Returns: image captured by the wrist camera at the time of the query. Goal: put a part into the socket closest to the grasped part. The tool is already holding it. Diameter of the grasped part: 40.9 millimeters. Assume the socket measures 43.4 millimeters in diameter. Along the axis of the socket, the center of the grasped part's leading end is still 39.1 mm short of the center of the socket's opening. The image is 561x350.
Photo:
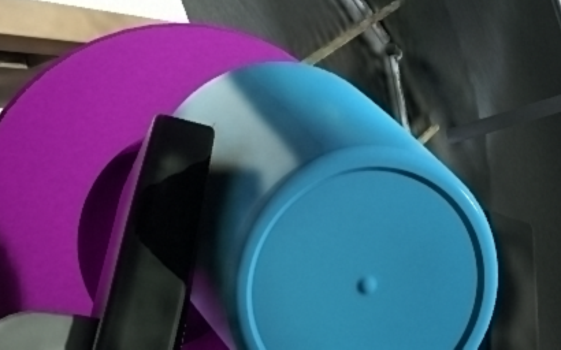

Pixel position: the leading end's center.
(276, 190)
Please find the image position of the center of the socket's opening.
(194, 239)
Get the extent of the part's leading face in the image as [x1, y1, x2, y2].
[144, 61, 400, 317]
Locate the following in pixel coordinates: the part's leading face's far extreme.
(399, 165)
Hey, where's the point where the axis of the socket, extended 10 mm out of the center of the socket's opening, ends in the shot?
(208, 236)
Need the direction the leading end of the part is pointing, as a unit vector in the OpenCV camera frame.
[-0.25, -0.08, 0.96]
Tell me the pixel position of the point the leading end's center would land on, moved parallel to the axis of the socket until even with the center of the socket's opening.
(209, 211)
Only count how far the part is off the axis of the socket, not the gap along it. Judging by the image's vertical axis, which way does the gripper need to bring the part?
Down
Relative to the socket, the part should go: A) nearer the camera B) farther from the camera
A
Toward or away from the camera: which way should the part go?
Toward the camera
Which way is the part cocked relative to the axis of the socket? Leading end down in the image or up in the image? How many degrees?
14° up
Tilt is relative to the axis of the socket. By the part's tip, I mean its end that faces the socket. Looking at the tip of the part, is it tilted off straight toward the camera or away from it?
Away
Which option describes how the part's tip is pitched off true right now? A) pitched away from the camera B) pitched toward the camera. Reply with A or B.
A
